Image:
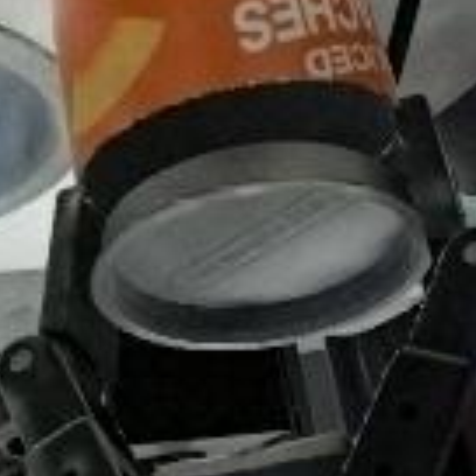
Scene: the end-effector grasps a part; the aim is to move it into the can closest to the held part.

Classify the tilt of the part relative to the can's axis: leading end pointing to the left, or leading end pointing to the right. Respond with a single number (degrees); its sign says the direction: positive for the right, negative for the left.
3

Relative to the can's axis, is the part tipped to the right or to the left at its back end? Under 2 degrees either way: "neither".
left

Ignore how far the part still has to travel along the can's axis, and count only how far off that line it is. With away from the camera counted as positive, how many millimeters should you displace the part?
-6.0 mm

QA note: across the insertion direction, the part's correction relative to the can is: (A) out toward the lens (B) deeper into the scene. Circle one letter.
A

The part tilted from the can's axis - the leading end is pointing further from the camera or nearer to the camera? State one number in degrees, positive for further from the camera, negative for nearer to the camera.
13

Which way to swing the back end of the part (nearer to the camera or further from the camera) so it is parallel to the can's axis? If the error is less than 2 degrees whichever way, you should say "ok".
further
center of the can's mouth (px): (242, 159)
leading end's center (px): (258, 235)
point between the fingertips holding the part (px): (251, 154)
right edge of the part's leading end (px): (411, 209)
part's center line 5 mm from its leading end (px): (261, 257)
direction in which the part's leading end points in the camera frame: [-0.11, -0.89, 0.45]
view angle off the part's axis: 60 degrees
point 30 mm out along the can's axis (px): (275, 308)
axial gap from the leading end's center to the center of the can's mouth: 13.8 mm
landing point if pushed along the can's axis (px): (243, 170)
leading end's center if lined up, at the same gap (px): (257, 225)
